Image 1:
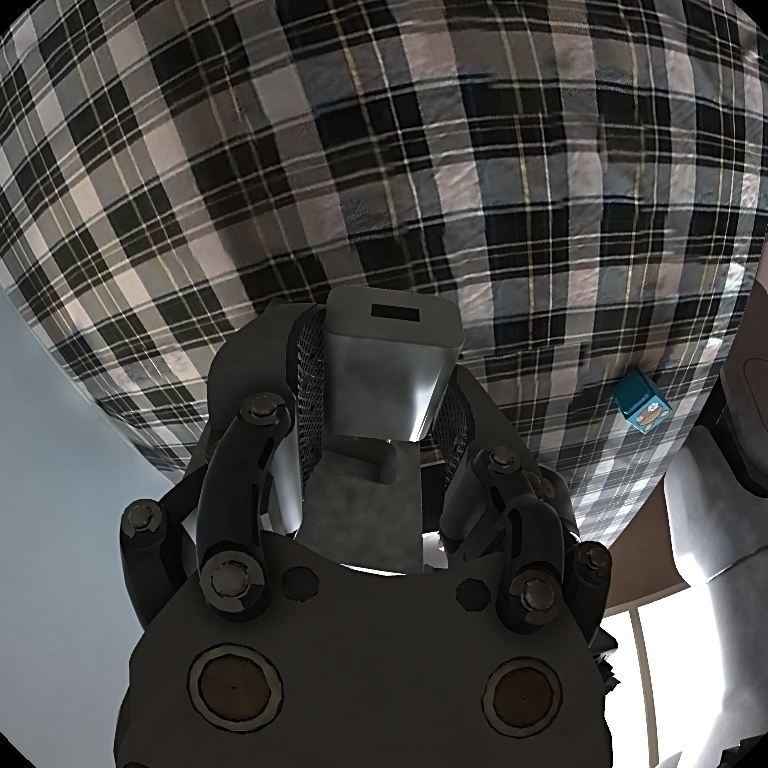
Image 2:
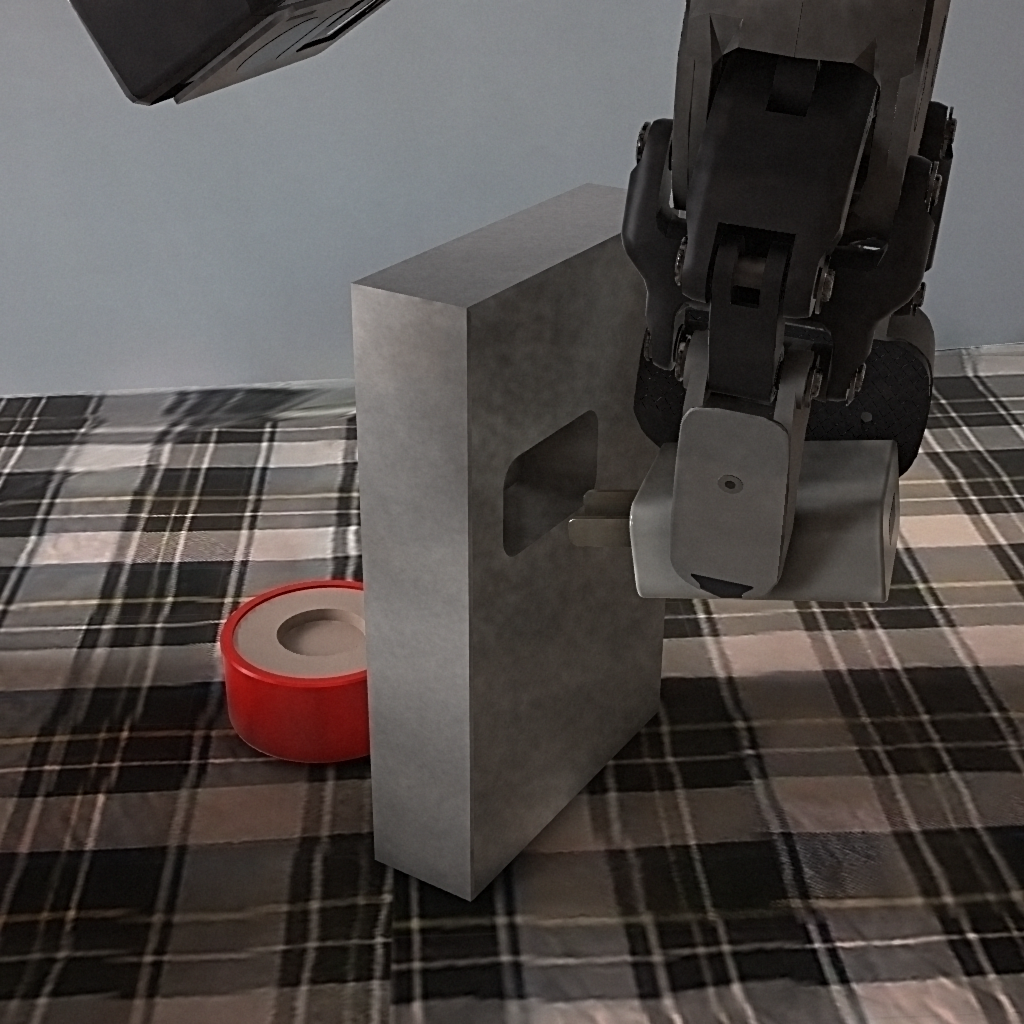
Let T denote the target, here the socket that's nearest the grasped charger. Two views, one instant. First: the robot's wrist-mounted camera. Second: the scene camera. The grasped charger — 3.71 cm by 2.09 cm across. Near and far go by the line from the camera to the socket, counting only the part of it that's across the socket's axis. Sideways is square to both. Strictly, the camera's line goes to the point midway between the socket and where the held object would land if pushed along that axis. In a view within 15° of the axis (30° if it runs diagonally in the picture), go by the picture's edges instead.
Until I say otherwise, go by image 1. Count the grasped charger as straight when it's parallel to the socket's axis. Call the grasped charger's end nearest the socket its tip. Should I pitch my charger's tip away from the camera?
No.
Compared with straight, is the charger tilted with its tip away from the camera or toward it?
It's tilted with its tip away from the camera.
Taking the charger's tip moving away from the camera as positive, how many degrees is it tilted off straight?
14°
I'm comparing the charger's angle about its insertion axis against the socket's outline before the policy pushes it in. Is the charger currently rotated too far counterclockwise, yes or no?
Yes.
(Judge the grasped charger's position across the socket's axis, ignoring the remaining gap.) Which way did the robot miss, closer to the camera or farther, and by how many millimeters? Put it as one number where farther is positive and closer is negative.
+5 mm
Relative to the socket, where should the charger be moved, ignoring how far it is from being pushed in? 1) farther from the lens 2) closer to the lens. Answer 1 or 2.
2
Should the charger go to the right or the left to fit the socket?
It should go to the left.
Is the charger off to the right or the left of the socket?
It's off to the right.
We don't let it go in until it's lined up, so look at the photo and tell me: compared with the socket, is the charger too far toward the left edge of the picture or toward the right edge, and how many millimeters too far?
Toward the right edge, 3 mm
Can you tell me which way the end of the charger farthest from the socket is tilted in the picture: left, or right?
Left
